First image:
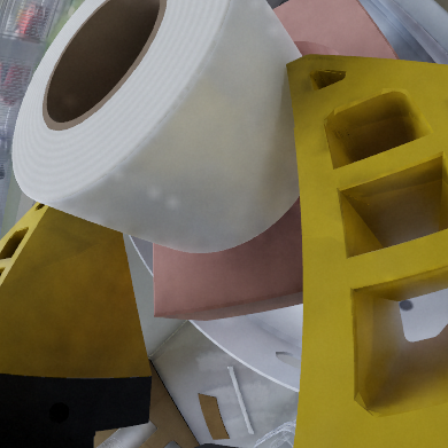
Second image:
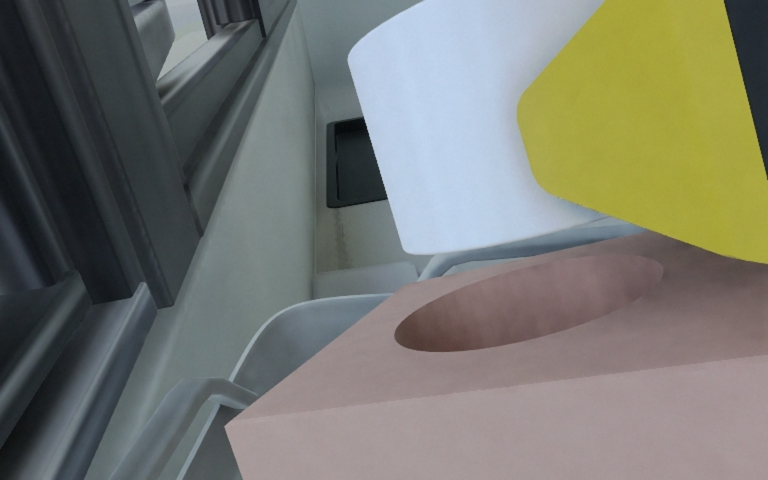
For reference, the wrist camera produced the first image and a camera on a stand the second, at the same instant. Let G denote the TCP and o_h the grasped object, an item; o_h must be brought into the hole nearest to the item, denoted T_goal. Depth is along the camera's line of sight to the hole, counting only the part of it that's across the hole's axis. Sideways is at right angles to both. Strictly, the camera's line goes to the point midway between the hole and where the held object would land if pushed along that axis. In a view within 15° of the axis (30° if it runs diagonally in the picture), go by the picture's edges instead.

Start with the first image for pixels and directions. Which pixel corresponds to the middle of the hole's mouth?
[270, 117]

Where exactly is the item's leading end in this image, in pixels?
[212, 137]

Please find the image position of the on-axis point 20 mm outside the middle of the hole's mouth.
[240, 84]

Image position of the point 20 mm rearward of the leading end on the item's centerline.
[166, 101]

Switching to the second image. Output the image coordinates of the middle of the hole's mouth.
[520, 297]

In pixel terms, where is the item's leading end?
[548, 209]

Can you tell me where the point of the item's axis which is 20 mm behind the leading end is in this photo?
[523, 117]

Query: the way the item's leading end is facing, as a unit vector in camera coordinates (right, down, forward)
[0.28, 0.95, 0.10]

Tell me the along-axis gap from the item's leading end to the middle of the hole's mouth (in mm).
21

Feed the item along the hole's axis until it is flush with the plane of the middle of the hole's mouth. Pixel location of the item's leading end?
[574, 301]

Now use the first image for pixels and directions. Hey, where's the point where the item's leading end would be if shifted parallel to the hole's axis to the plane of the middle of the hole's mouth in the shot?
[248, 165]

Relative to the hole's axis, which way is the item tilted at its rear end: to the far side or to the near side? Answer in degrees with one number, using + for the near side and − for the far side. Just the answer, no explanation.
1
